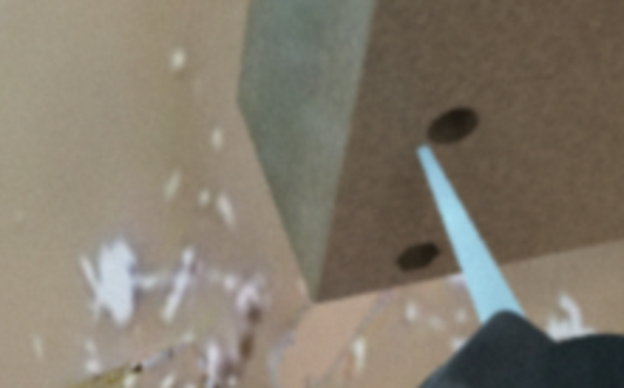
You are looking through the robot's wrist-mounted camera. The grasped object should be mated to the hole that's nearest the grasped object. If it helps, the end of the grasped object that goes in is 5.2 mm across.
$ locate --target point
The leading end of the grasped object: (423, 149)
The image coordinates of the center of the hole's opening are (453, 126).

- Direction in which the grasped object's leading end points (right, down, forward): [-0.35, -0.66, 0.67]
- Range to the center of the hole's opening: 20.4 cm
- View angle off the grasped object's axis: 48.8 degrees
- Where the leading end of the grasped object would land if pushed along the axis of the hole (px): (420, 143)

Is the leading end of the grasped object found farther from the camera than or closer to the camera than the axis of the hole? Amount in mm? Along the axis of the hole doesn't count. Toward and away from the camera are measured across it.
Farther, 0.3 mm

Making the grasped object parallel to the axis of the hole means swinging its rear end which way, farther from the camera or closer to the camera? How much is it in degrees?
Farther, 7.1 degrees

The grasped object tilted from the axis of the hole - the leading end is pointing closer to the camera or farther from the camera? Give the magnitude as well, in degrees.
Farther, 7.1 degrees
